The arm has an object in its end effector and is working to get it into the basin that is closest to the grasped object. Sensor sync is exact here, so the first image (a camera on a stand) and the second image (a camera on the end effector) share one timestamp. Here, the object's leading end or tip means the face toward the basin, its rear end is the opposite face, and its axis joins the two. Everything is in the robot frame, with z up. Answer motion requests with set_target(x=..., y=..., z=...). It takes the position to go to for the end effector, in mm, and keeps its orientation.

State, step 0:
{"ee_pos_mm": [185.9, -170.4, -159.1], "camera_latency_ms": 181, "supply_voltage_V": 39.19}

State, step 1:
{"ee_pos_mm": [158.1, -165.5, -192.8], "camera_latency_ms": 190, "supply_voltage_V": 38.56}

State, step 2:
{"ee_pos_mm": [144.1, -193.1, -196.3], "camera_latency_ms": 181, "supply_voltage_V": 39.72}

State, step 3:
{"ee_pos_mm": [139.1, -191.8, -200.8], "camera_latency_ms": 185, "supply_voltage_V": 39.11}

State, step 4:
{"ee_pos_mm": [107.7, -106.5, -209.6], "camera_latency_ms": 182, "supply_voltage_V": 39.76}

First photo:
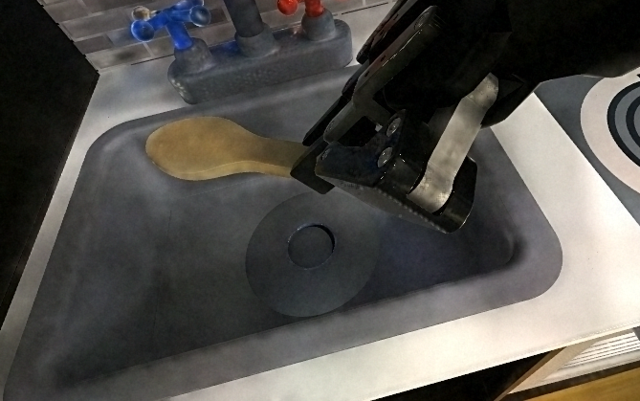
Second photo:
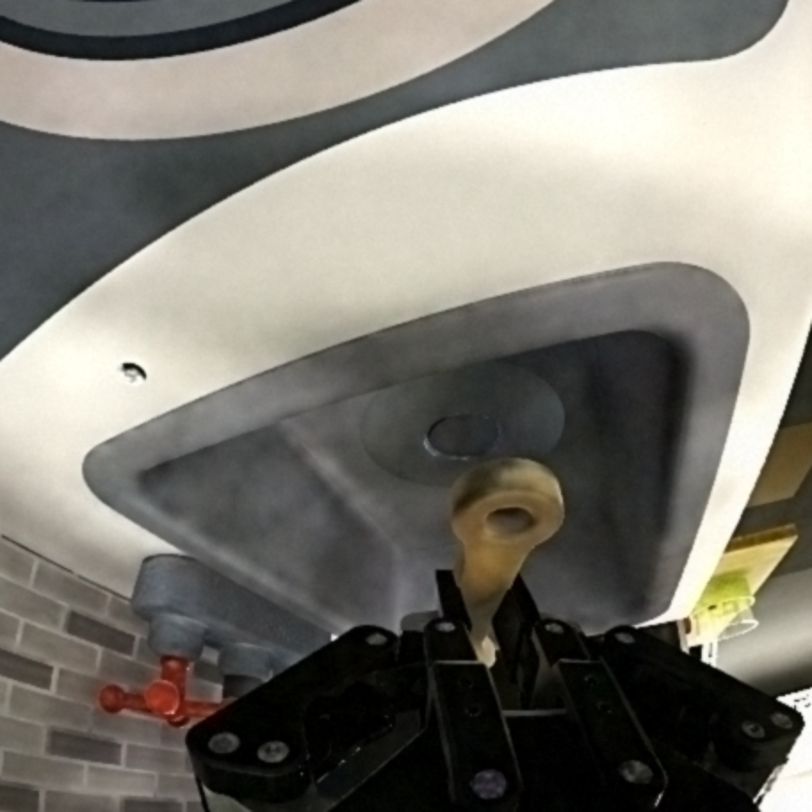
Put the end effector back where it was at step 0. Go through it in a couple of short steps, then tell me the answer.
Now at [107.7, -106.5, -209.6]
Move by [78.2, -63.9, 50.5]
x: 107.7 + 78.2 = 185.9
y: -106.5 - 63.9 = -170.4
z: -209.6 + 50.5 = -159.1
=> set_target(x=185.9, y=-170.4, z=-159.1)
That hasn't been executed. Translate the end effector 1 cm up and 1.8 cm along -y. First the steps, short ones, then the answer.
Now at [107.7, -106.5, -209.6]
Move by [0.0, -18.0, 10.0]
x: 107.7 + 0.0 = 107.7
y: -106.5 - 18.0 = -124.5
z: -209.6 + 10.0 = -199.6
=> set_target(x=107.7, y=-124.5, z=-199.6)
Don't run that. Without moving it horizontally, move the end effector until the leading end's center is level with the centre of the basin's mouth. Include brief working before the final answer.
Now at [107.7, -106.5, -209.6]
Move by [0.0, 0.0, -14.7]
x: 107.7 + 0.0 = 107.7
y: -106.5 + 0.0 = -106.5
z: -209.6 - 14.7 = -224.3
=> set_target(x=107.7, y=-106.5, z=-224.3)
